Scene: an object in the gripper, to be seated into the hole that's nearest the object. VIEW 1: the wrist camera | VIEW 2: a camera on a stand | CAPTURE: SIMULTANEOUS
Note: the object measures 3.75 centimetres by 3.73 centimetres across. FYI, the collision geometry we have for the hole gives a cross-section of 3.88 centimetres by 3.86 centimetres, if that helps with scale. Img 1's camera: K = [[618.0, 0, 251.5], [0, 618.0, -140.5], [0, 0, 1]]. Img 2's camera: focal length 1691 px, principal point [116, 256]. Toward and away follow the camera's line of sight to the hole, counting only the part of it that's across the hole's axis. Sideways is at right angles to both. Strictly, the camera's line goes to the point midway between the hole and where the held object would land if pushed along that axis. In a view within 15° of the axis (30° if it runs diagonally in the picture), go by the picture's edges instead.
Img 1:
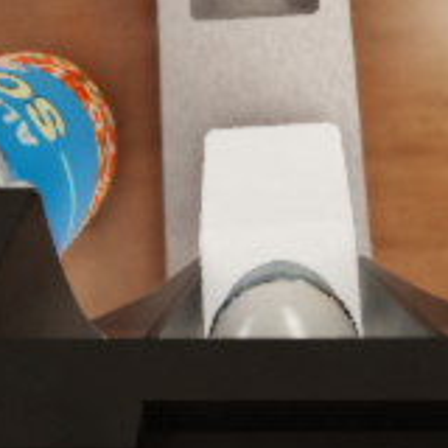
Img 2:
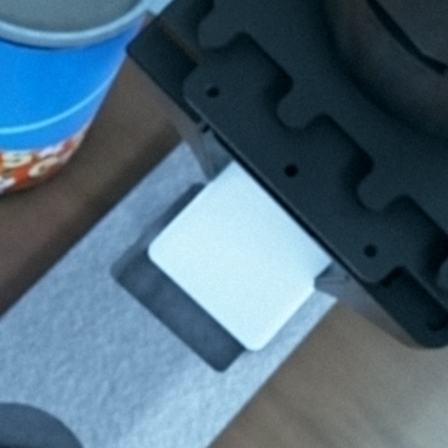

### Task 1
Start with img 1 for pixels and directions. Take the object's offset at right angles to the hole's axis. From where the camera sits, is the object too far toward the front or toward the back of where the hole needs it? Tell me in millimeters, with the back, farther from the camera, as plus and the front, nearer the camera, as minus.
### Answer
-9 mm
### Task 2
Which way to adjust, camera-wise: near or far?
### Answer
Far.
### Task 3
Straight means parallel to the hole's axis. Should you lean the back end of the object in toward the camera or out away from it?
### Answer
toward
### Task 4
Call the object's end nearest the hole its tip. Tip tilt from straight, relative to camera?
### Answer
4° toward the camera.
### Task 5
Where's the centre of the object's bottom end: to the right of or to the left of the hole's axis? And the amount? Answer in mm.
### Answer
right, 2 mm
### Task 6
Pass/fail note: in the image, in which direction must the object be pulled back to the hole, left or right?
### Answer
Left
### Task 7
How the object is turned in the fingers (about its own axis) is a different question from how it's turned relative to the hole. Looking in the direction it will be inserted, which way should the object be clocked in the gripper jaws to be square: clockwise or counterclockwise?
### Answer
Clockwise
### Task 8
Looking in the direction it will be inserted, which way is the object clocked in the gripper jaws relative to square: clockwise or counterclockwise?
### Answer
Counterclockwise
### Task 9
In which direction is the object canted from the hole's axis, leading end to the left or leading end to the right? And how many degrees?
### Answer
left, 2°
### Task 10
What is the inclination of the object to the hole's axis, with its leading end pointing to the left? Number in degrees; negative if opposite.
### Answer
2
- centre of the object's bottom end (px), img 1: [276, 193]
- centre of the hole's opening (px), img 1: [267, 225]
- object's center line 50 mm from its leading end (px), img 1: [281, 302]
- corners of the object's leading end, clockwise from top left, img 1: [205, 128], [337, 120], [348, 260], [213, 268]
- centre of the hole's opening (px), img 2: [209, 275]
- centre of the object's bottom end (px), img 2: [243, 256]
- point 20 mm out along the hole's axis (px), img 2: [234, 242]
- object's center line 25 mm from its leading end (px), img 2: [275, 220]
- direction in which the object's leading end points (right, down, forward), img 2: [-0.23, 0.34, 0.91]
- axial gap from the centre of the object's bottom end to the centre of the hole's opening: 3 mm
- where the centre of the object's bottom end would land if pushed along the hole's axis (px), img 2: [239, 261]
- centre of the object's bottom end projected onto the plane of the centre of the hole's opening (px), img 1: [276, 189]
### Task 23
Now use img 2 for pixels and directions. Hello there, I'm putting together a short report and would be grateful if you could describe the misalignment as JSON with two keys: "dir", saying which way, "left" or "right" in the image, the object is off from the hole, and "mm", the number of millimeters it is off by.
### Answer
{"dir": "right", "mm": 4}
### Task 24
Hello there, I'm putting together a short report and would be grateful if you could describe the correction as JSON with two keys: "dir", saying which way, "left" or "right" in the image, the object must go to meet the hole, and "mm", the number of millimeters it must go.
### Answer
{"dir": "left", "mm": 4}
